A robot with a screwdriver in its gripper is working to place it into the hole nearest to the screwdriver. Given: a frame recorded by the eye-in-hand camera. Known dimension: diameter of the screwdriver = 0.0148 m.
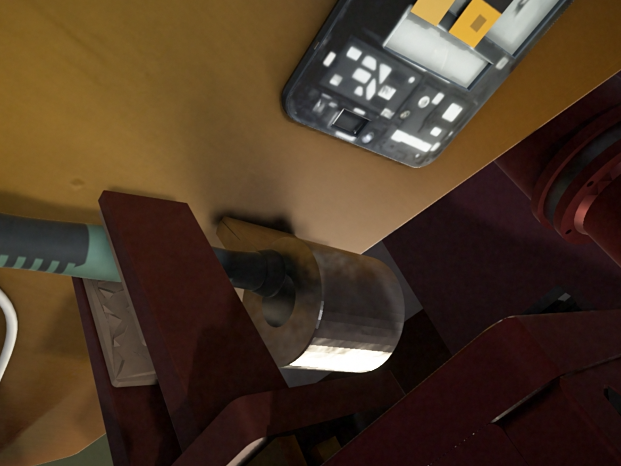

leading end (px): (274, 273)
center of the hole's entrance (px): (278, 299)
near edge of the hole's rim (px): (294, 303)
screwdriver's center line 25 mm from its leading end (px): (206, 265)
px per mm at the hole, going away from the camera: 2.0
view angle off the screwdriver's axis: 50 deg
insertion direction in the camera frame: [0.77, 0.22, 0.60]
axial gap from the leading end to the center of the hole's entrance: 0 mm
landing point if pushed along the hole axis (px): (274, 273)
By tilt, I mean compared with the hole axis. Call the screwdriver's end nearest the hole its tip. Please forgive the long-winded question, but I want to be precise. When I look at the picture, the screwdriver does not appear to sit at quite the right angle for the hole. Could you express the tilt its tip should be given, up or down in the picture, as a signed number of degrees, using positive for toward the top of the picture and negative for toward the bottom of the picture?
-3°
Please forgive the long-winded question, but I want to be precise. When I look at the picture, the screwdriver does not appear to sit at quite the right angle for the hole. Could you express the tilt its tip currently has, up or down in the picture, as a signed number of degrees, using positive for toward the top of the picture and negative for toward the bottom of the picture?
+3°
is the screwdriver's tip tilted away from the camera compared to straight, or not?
yes
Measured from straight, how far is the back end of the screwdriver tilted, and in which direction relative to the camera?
4°, toward the camera
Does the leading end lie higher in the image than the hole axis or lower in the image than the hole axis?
higher
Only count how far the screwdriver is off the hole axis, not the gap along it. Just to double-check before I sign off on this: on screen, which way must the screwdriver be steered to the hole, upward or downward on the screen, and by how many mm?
Downward, 8 mm
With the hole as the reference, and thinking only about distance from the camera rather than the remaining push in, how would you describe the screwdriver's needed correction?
Closer to the camera
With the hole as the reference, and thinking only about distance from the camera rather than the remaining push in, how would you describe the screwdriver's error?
Further from the camera than the target
